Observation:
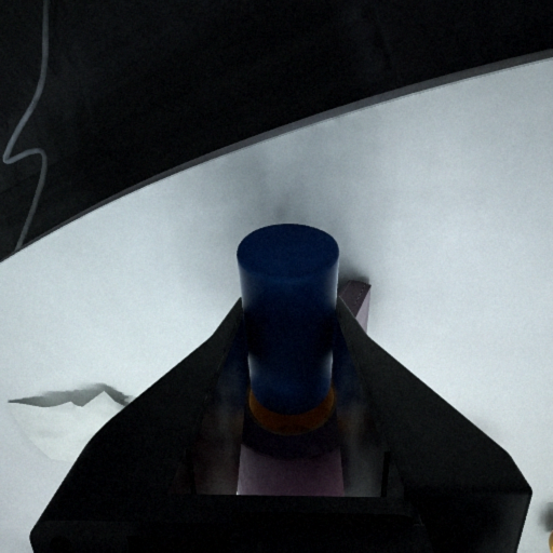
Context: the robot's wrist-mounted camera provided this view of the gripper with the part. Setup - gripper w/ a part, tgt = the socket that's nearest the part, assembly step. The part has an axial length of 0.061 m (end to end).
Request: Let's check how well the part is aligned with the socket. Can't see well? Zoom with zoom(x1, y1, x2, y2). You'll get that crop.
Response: zoom(170, 160, 490, 480)
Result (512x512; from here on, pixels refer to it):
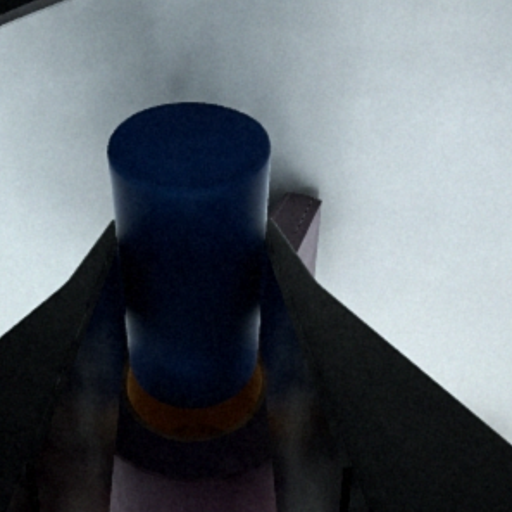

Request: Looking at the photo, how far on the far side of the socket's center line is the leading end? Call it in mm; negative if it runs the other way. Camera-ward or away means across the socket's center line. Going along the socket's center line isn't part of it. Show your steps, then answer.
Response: Leading end at [193, 357], socket at [194, 378]
Gap along the axis ≈ 1.1 mm
Pushed straight in, it lands at [193, 360]
Its miss has a component of 18.2 px further from the camera
Scale that way ≈ 3.35 px/mm
Offset = 18.2 / 3.35 = 5.4 mm
=> 5.4

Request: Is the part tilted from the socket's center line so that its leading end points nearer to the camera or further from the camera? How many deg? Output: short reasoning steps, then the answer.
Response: Leading end at [193, 357]
50 mm back along its center line: [190, 188]
If it were straight, that would be at [186, 179]
The difference has a component of 8.8 px nearer to the camera
At about 2.84 px/mm, that's 8.8 / 2.84 = 3.1 mm
Its tail end leans asin(3.1 / 50) = 4° that way, so its leading end points further from the camera
=> 4° further

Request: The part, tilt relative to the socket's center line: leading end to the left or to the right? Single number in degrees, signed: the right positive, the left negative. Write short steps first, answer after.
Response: Leading end at [193, 357]
50 mm back along its center line: [190, 188]
If it were straight, that would be at [186, 179]
The difference has a component of 3.9 px to the right
At about 5.17 px/mm, that's 3.9 / 5.17 = 0.8 mm
Its tail end leans asin(0.8 / 50) = 1° that way, so its leading end points to the left
=> -1

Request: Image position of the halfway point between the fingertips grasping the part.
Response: [197, 244]

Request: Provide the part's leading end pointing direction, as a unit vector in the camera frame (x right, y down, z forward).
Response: [0.03, 0.80, 0.60]
